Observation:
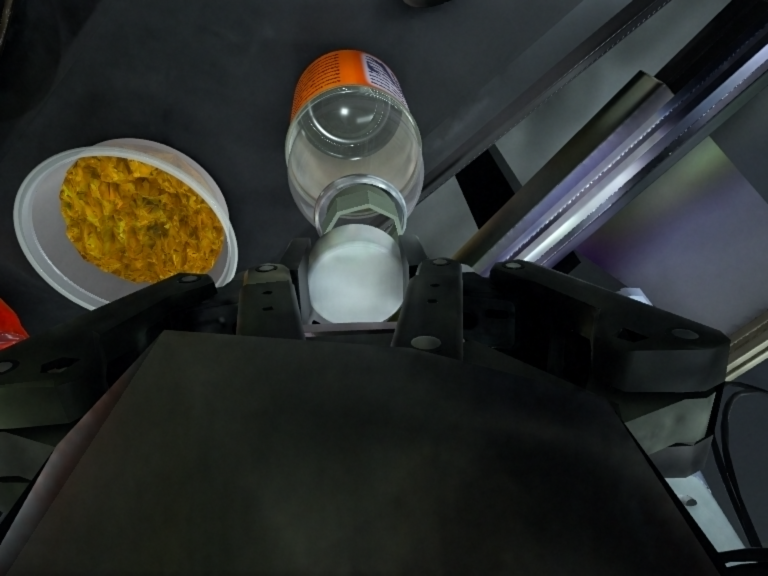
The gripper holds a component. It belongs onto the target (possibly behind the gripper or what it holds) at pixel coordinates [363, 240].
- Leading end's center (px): [355, 267]
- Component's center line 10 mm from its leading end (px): [356, 282]
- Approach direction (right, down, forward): [-0.09, -0.62, 0.78]
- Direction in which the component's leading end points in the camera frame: [-0.08, -0.55, 0.83]
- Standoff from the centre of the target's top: 4.2 mm
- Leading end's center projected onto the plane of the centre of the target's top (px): [355, 260]
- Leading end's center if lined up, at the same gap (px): [364, 246]
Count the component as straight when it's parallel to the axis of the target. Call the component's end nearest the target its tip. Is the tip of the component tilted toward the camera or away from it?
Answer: away
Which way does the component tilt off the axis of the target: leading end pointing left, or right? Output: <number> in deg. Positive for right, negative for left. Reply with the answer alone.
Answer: 0
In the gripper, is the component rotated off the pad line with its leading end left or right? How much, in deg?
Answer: Left, 1°
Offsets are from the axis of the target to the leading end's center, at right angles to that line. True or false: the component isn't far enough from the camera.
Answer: False
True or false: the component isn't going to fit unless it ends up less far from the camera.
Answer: True
